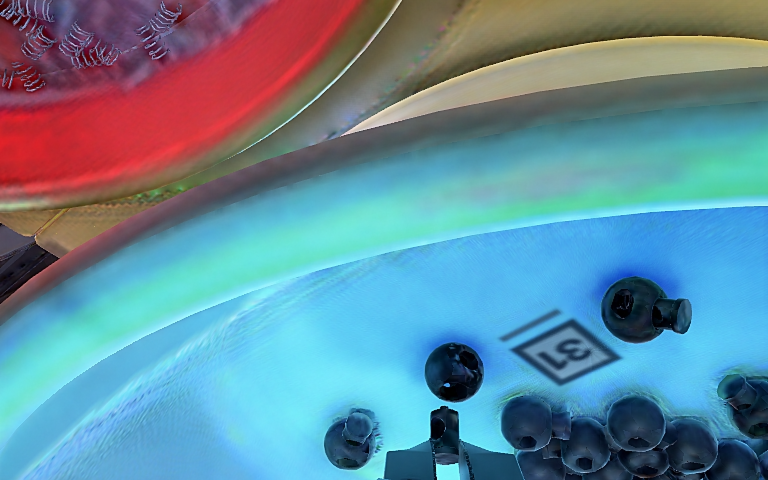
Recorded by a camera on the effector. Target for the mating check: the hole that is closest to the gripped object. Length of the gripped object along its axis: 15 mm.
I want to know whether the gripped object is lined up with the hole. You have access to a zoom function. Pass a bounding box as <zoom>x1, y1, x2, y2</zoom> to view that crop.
<zoom>380, 340, 520, 480</zoom>
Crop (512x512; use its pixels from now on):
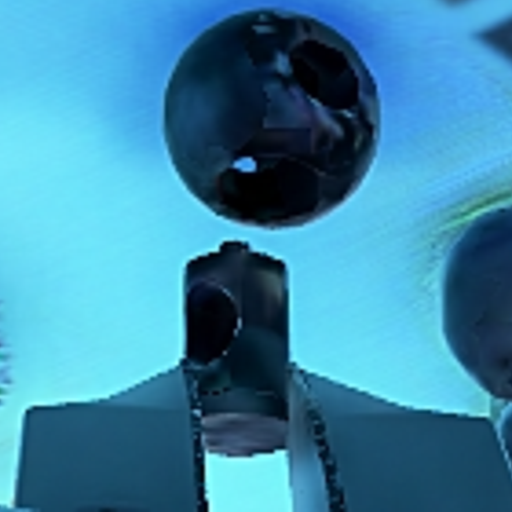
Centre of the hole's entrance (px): (270, 189)
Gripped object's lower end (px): (235, 246)
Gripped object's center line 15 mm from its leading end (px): (238, 430)
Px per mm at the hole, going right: 12.3
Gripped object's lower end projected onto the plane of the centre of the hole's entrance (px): (236, 166)
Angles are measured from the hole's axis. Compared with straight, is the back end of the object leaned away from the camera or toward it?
Away from the camera
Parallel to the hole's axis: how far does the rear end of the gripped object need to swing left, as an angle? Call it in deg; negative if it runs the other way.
2
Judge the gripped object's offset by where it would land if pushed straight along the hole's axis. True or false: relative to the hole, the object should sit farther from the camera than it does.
True
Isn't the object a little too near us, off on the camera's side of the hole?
Yes
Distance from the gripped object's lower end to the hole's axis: 4 mm
